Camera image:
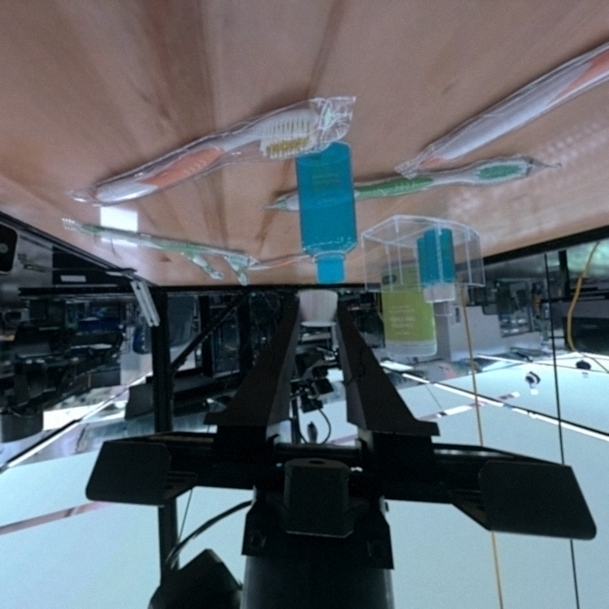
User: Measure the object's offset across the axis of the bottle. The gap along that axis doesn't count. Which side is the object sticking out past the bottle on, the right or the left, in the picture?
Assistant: left
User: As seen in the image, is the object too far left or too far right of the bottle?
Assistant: Too far left
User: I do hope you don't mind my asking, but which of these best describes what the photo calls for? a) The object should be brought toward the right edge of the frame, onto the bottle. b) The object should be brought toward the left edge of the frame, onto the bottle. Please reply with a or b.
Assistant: a
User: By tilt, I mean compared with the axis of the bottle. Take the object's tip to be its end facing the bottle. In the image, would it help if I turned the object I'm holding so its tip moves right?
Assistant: No
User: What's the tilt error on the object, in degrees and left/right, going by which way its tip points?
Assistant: 3° right
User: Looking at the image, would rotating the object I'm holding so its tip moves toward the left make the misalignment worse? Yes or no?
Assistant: No
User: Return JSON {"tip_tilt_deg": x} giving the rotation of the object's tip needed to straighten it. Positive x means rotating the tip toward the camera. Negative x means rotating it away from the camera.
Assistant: {"tip_tilt_deg": 10}
